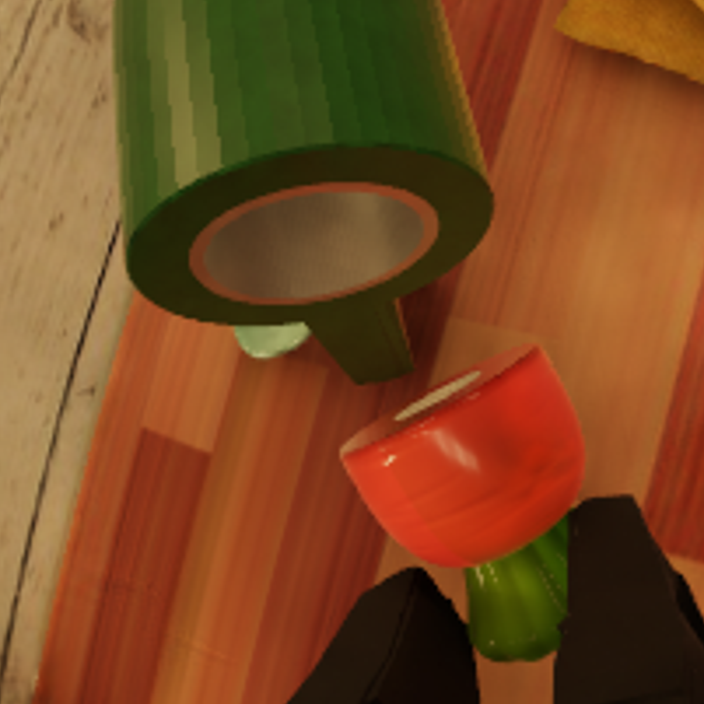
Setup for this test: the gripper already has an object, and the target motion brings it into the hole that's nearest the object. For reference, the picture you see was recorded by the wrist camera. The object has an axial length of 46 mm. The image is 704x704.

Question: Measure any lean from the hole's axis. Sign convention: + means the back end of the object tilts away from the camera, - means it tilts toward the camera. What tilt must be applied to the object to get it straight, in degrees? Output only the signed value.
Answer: -22
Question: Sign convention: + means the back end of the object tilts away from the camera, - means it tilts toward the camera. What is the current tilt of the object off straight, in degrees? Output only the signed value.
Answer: +22
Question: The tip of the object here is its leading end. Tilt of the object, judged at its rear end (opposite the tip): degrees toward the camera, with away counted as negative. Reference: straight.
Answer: -22°
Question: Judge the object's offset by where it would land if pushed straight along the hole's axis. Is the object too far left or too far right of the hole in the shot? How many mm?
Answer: Right, 14.6 mm
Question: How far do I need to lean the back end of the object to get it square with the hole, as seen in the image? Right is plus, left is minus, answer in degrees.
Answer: -16°
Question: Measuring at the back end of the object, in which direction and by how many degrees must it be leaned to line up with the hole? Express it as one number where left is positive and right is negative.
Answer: +16°
